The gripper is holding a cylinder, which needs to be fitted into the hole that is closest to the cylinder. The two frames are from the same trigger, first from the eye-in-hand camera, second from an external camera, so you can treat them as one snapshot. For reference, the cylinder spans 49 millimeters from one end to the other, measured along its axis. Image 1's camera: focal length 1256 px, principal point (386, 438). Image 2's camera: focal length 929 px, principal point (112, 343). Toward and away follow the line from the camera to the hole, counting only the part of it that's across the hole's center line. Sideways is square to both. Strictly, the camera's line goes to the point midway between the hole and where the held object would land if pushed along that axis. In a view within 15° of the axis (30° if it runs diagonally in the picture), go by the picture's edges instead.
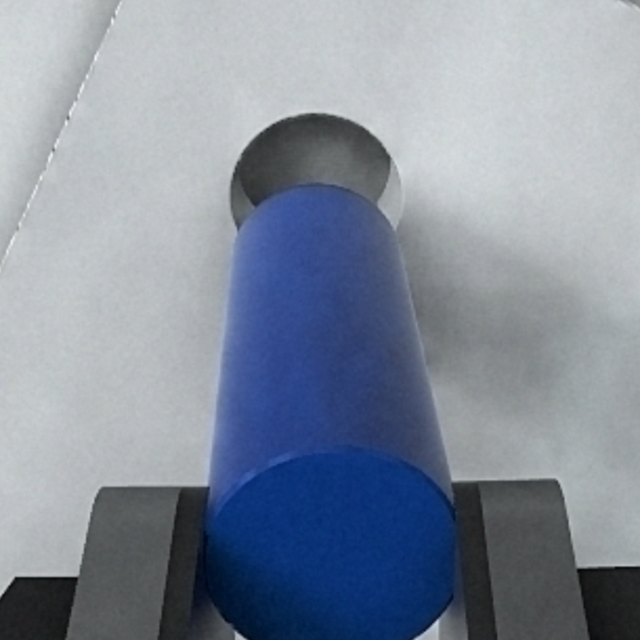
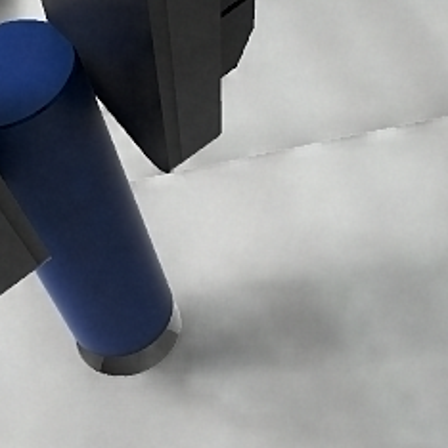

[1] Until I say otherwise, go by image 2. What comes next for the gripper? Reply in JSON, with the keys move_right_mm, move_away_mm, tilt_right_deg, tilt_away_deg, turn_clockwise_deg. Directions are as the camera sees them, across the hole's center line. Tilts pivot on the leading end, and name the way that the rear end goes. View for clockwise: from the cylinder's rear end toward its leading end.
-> {"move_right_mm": -0.3, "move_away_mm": 3.2, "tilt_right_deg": 0, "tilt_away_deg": 1, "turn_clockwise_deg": 0}
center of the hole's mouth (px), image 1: (316, 199)
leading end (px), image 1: (316, 264)
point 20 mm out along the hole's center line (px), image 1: (322, 272)
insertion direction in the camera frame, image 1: [-0.07, -0.48, 0.87]
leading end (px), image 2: (121, 311)
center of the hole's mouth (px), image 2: (127, 329)
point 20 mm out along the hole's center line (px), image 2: (92, 257)
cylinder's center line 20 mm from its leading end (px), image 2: (83, 233)
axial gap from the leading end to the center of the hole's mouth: 9.5 mm
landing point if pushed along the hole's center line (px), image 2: (136, 343)
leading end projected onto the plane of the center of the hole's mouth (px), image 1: (314, 230)
